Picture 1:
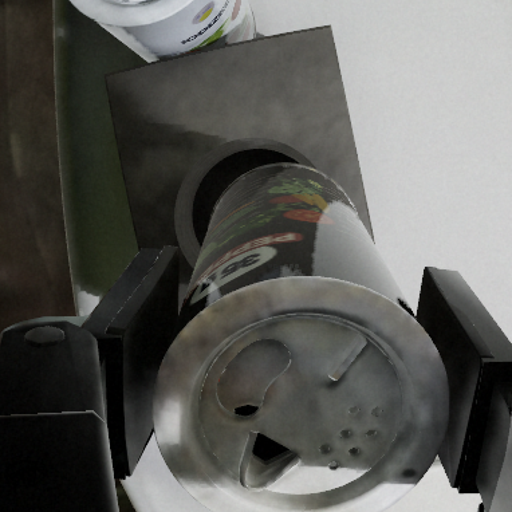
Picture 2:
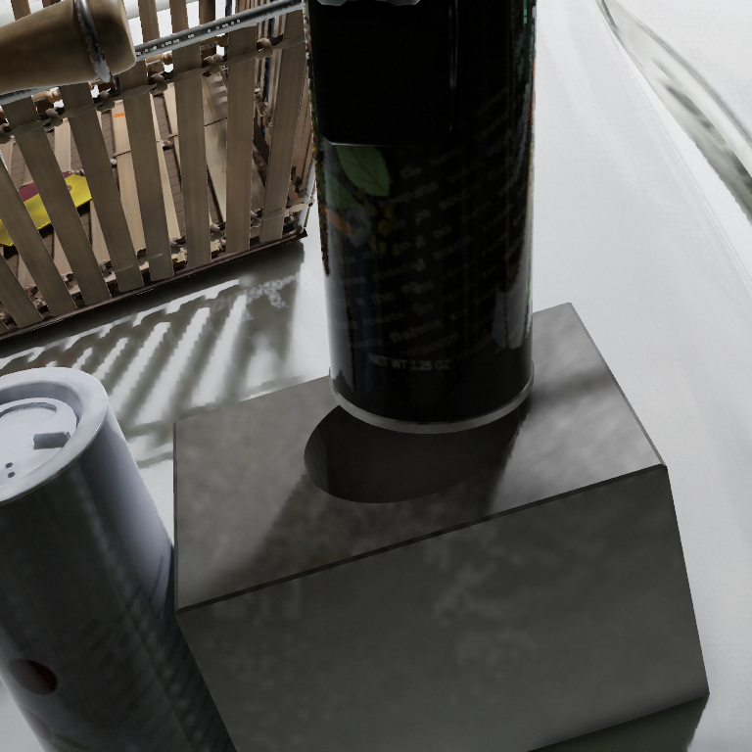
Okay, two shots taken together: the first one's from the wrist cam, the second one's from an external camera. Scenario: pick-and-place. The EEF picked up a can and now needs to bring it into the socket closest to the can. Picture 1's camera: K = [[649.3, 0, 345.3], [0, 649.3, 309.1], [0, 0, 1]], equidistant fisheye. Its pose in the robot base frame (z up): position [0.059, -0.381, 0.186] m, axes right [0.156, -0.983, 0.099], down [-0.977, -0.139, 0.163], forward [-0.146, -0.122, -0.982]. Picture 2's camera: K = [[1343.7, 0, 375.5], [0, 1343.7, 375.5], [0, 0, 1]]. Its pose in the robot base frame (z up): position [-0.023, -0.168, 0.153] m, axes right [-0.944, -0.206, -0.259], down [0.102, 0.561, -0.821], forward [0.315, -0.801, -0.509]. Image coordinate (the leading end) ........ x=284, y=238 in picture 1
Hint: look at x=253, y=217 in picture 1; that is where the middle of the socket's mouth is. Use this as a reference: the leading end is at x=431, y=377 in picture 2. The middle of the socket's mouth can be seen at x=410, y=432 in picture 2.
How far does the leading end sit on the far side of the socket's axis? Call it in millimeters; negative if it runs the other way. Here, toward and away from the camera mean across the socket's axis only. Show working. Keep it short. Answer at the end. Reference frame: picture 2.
Leading end at x=431, y=377, socket at x=410, y=432
Gap along the axis ≈ 6.1 mm
Pushed straight in, it lands at x=438, y=403
Its miss has a component of 20.0 px further from the camera
Scale that way ≈ 2.75 px/mm
Offset = 20.0 / 2.75 = 7.3 mm
=> 7.3
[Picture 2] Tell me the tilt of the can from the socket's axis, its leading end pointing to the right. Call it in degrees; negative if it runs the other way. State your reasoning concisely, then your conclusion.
Leading end at x=431, y=377
30 mm back along its center line: x=426, y=240
If it were straight, that would be at x=392, y=245
The difference has a component of 34.0 px to the right
At about 5.38 px/mm, that's 34.0 / 5.38 = 6.3 mm
Its rear end leans asin(6.3 / 30) = 12° that way, so its leading end points to the left
=> -12
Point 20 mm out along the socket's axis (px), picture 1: x=249, y=218
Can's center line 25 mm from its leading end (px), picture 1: x=287, y=267
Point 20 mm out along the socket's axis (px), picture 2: x=384, y=347
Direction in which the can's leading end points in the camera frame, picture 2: [0.05, 0.85, 0.52]
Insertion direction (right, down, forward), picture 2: [0.26, 0.82, 0.51]
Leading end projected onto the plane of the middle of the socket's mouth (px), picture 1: x=284, y=236
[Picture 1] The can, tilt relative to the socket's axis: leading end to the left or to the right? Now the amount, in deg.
Left, 1°
